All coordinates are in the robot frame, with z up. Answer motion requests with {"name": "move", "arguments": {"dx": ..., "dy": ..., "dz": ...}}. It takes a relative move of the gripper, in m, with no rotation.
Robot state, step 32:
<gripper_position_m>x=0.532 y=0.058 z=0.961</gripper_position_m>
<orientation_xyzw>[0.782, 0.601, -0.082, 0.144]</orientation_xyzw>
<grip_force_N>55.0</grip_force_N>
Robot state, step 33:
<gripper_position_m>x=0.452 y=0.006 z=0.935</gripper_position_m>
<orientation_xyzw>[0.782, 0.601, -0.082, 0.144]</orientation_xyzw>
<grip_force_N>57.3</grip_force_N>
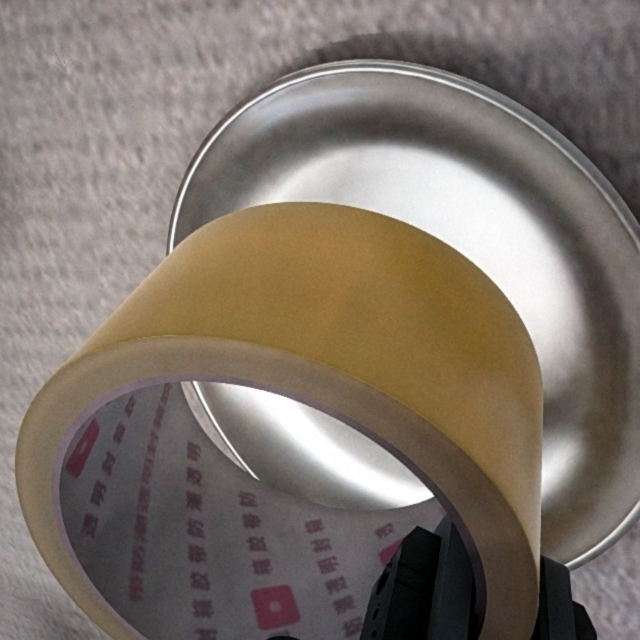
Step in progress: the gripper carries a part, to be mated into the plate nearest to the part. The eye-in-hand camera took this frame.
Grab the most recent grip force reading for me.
57.3 N
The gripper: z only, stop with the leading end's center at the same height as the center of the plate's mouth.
{"name": "move", "arguments": {"dx": 0.000, "dy": 0.000, "dz": -0.021}}
